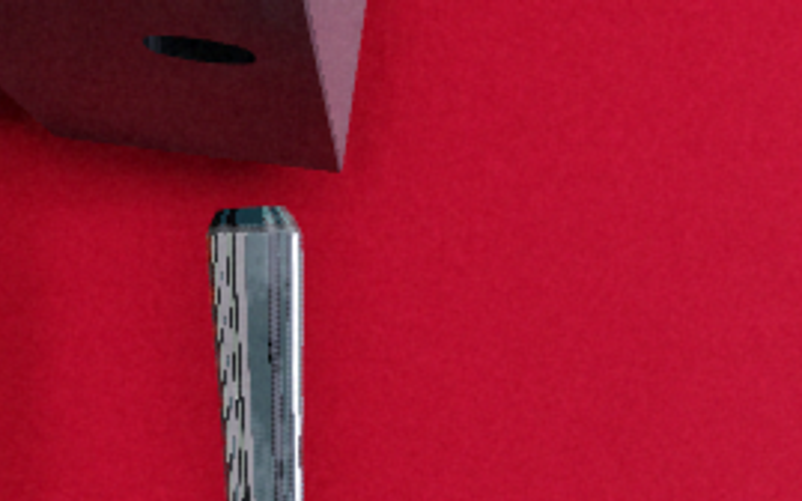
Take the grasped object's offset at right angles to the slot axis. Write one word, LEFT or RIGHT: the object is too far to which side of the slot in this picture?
RIGHT
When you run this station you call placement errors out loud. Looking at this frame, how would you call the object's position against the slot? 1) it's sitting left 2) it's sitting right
2
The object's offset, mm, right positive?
7.1 mm
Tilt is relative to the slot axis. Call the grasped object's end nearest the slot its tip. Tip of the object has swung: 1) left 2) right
1
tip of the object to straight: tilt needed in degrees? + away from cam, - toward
+3°
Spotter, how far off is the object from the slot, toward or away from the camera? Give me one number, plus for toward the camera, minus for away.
-1.4 mm
